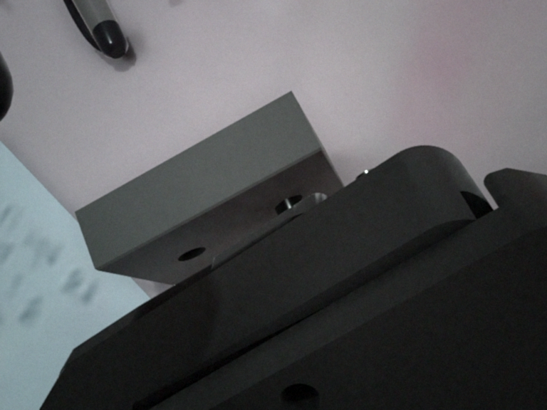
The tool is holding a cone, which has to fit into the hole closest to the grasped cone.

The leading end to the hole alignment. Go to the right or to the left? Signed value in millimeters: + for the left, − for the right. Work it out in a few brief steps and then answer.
Leading end at (287, 203), hole at (288, 202)
Gap along the axis ≈ 0.5 mm
Pushed straight in, it lands at (287, 201)
Its miss has a component of 1.1 px to the left
Scale that way ≈ 3.53 px/mm
Offset = 1.1 / 3.53 = 0.3 mm
So: -0.3
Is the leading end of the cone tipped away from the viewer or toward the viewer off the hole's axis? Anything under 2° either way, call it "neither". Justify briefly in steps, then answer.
Leading end at (287, 203)
10 mm back along its center line: (302, 233)
If it were straight, that would be at (302, 234)
The difference has a component of 1.0 px toward the viewer
At about 0.88 px/mm, that's 1.0 / 0.88 = 1.1 mm
Its tail end leans asin(1.1 / 10) = 6° that way, so its leading end points away from the viewer
So: Away
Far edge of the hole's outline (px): (290, 206)
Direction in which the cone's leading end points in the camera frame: [-0.40, -0.82, 0.41]
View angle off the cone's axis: 66°
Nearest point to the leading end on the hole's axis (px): (289, 204)
